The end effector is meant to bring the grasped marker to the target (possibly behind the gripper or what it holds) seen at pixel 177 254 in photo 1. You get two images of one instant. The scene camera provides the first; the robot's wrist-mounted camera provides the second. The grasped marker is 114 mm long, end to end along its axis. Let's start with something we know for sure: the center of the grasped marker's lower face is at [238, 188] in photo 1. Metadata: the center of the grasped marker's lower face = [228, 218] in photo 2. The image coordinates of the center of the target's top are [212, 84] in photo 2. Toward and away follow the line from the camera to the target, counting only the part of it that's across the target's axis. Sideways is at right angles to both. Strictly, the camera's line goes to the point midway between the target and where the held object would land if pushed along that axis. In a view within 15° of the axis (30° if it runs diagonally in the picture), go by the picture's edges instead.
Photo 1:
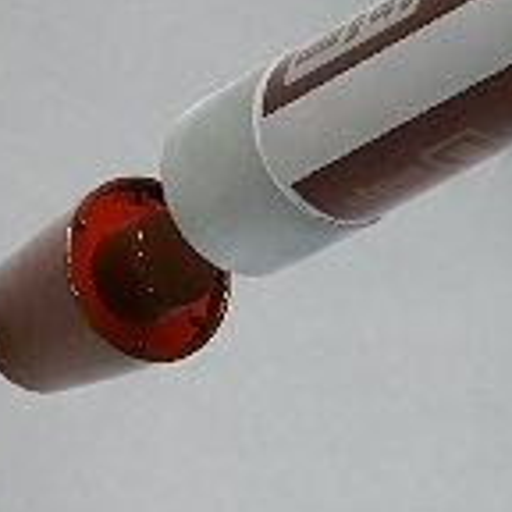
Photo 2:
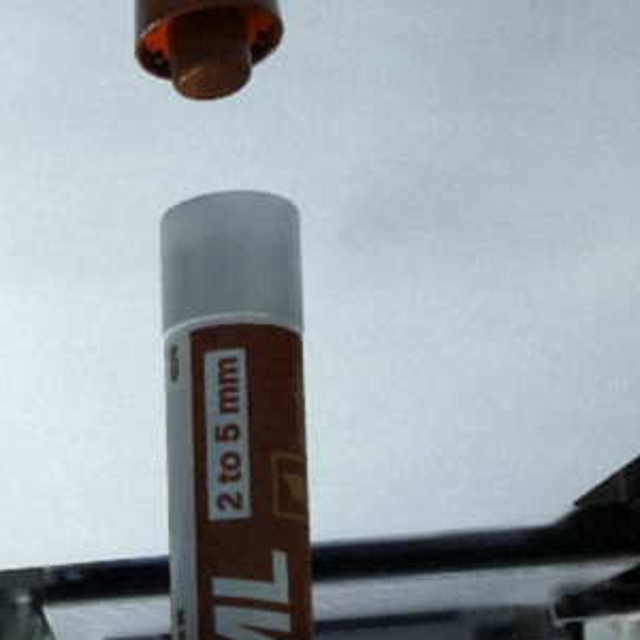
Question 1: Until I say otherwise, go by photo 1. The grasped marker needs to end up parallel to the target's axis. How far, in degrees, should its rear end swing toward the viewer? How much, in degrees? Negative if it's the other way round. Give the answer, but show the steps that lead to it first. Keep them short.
If it were straight, the grasped marker would be seen about 36° from end-on
It's seen about 39° from end-on
Its rear end leans 39 - 36 = 3° away from the viewer, so its leading end points toward the viewer
Answer: +3

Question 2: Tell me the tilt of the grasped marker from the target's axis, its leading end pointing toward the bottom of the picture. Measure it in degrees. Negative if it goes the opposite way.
+2

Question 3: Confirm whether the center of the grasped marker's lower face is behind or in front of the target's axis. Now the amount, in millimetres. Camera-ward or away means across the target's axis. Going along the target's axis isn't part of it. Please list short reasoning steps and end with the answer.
Photo 1: leading end at [238, 188], target at [177, 254]
Photo 2: leading end at [228, 218], target at [212, 84]
Let g be the gap along the axis, d the offset away from photo 1's camera, and s the offset downward in photo 1
s ≈ -3.1 mm
In photo 1 it looks 7.9 mm out along the axis: 0.57 g + 0.82 d = 7.9
In photo 2 it looks 16.4 mm out along the axis: 0.89 g - 0.2 d - 0.42 s = 16.4
Solving: g = 16.5 mm, d = -1.9 mm
Answer: In front, 1.9 mm

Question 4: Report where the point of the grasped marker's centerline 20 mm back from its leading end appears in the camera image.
[359, 121]

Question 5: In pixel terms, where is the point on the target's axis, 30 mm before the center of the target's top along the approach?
[343, 173]

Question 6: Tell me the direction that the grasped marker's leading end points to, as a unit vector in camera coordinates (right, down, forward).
[-0.57, 0.23, 0.79]

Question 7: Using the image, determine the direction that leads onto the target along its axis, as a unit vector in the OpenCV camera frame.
[-0.54, 0.18, 0.82]

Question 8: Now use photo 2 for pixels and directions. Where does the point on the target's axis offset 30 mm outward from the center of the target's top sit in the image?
[235, 308]

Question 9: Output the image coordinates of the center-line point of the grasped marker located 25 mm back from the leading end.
[234, 407]

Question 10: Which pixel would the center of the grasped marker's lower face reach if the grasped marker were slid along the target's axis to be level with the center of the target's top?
[216, 97]

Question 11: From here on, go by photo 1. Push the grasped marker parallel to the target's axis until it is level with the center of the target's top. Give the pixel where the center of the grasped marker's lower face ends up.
[148, 233]
